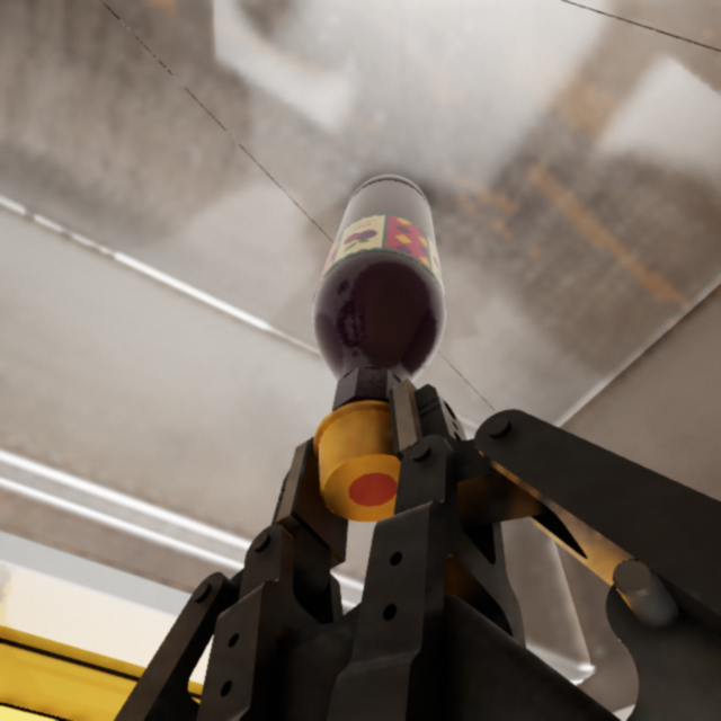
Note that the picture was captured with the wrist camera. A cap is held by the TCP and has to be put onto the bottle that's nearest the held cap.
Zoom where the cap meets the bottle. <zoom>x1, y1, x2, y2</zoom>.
<zoom>260, 350, 430, 520</zoom>
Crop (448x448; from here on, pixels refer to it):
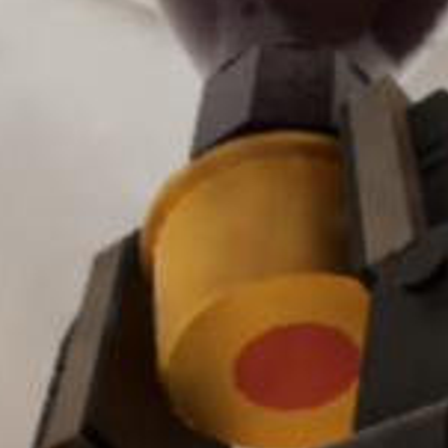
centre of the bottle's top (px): (284, 197)
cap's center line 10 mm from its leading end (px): (286, 299)
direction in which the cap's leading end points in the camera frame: [-0.10, -0.55, 0.83]

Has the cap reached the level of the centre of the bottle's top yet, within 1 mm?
no
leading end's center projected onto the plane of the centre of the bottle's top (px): (280, 198)
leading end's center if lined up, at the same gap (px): (280, 237)

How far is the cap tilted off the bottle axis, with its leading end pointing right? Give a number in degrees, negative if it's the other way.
-11
